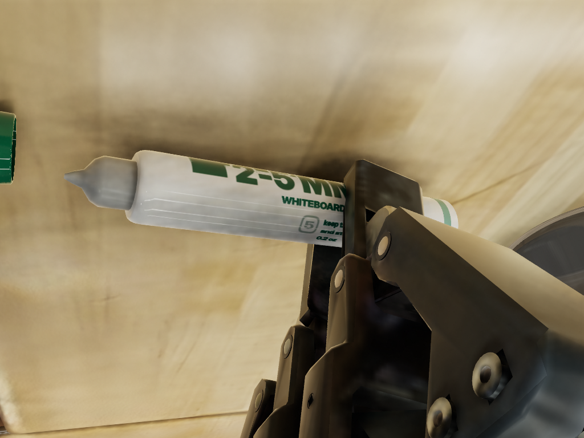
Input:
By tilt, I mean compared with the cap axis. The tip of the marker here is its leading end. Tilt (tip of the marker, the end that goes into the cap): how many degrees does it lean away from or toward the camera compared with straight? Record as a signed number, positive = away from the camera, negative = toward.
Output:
-4°
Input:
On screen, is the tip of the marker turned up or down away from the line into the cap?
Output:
up
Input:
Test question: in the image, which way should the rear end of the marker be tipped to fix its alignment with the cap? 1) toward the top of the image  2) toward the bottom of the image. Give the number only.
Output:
1
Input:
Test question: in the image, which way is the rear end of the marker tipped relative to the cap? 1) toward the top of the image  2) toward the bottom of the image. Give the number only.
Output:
2
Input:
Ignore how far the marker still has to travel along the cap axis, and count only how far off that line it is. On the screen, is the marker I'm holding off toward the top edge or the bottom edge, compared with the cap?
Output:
bottom
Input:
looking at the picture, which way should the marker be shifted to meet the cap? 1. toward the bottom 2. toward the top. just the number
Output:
2
